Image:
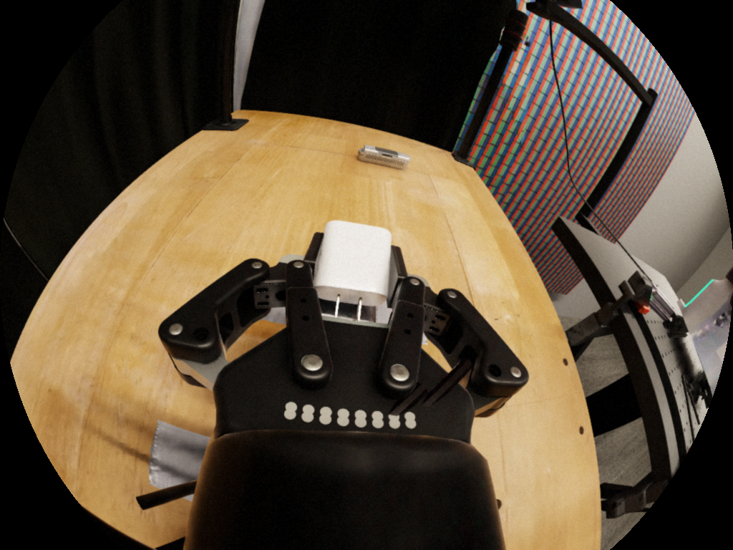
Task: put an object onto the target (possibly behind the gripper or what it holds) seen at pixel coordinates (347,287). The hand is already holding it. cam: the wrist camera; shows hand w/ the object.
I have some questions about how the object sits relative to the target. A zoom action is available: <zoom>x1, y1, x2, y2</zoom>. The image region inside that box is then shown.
<zoom>280, 200, 420, 340</zoom>
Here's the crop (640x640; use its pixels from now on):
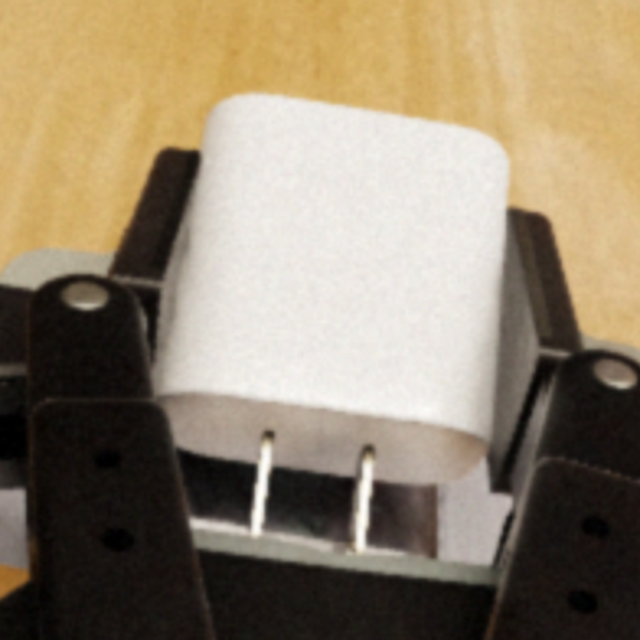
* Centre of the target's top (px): (306, 401)
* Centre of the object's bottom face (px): (324, 333)
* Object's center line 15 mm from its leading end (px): (336, 291)
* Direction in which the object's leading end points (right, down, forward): [-0.16, 0.36, 0.92]
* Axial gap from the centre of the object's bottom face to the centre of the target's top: 11.4 mm
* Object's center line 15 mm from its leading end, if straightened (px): (345, 260)
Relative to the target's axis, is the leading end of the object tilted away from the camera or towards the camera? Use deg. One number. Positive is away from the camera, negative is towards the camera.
20
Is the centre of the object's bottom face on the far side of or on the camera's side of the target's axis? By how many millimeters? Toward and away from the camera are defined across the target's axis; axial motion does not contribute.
3.9 mm to the far side
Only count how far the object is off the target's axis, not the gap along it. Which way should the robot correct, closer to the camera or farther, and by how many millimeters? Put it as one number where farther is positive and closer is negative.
-3.9 mm
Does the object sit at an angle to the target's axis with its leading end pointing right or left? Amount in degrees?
0 degrees
